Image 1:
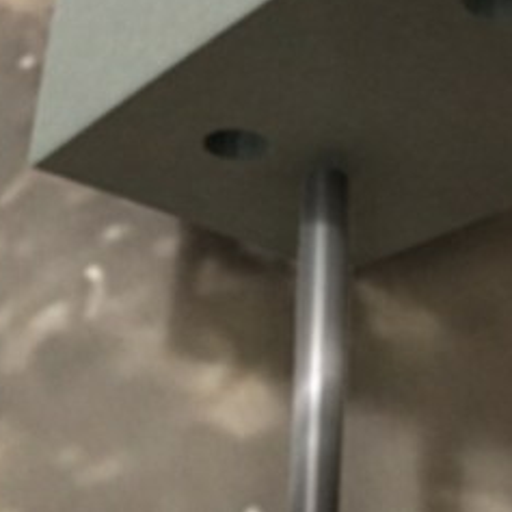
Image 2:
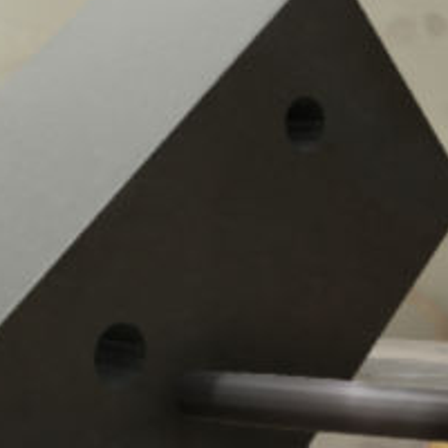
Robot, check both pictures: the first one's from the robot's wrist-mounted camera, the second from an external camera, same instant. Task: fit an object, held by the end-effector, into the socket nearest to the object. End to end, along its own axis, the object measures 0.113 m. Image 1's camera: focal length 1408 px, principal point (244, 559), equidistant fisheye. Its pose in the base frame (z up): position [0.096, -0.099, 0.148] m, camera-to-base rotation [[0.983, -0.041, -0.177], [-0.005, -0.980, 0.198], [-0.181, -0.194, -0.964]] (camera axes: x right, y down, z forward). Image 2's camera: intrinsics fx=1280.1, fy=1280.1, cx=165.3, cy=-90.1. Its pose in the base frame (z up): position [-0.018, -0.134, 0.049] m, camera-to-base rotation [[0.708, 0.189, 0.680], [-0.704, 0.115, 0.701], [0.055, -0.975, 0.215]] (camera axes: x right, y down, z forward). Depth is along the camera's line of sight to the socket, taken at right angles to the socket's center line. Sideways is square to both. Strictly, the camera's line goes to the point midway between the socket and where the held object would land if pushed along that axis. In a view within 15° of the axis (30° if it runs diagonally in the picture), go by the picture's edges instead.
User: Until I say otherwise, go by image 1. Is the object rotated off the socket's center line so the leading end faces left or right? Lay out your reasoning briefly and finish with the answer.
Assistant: Leading end at (326, 172)
30 mm back along its center line: (319, 471)
If it were straight, that would be at (300, 479)
The difference has a component of 16.7 px right
At about 11.45 px/mm, that's 16.7 / 11.45 = 1.5 mm
Its rear end leans asin(1.5 / 30) = 3° that way, so its leading end points left
Answer: Left

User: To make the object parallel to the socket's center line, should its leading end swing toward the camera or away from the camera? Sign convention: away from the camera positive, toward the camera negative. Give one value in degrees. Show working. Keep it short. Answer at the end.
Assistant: Leading end at (326, 172)
30 mm back along its center line: (319, 471)
If it were straight, that would be at (300, 479)
The difference has a component of 8.5 px toward the camera
At about 2.82 px/mm, that's 8.5 / 2.82 = 3.0 mm
Its rear end leans asin(3.0 / 30) = 6° that way, so its leading end points away from the camera
Answer: -6

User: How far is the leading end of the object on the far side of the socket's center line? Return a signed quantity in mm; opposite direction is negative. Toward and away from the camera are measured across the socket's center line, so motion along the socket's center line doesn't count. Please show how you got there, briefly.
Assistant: Image 1: leading end at (326, 172), socket at (236, 145)
Image 2: leading end at (184, 394), socket at (120, 354)
Let g be the gap along the axis, d the offset away from image 1's camera, and s the offset to the right in image 1
s ≈ 8.7 mm
In image 1 it looks 1.6 mm out along the axis: 0.89 g + 0.45 d - 0.02 s = 1.6
In image 2 it looks 2.4 mm across the axis (down is positive): 1.0 d + 0.01 s = 2.4
Solving: g = 0.8 mm, d = 2.3 mm
Answer: +2.3

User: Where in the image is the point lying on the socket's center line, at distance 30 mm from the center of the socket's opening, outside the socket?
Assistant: (203, 454)

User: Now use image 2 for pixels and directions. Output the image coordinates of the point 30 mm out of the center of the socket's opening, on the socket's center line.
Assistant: (340, 402)

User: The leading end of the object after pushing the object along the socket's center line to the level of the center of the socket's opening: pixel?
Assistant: (179, 392)

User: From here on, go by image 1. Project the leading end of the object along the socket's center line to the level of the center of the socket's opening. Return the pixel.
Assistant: (327, 164)

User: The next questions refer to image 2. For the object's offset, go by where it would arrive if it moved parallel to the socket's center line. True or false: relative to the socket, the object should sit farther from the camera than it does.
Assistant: False
